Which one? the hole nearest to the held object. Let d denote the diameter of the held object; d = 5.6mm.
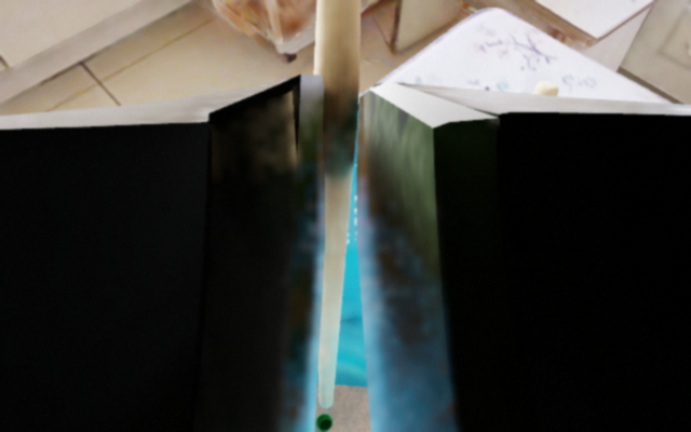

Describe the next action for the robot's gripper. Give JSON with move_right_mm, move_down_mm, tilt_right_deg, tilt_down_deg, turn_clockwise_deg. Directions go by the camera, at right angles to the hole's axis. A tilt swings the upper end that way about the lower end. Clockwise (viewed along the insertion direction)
{"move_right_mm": -2.7, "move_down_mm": 3.7, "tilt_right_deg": -4, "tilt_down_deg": 1, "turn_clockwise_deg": 0}
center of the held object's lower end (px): [326, 401]
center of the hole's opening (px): [324, 422]
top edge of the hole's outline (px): [324, 414]
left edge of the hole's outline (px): [316, 422]
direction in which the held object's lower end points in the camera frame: [-0.04, 0.52, 0.85]
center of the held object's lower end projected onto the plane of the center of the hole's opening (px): [330, 413]
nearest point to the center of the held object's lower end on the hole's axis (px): [319, 411]
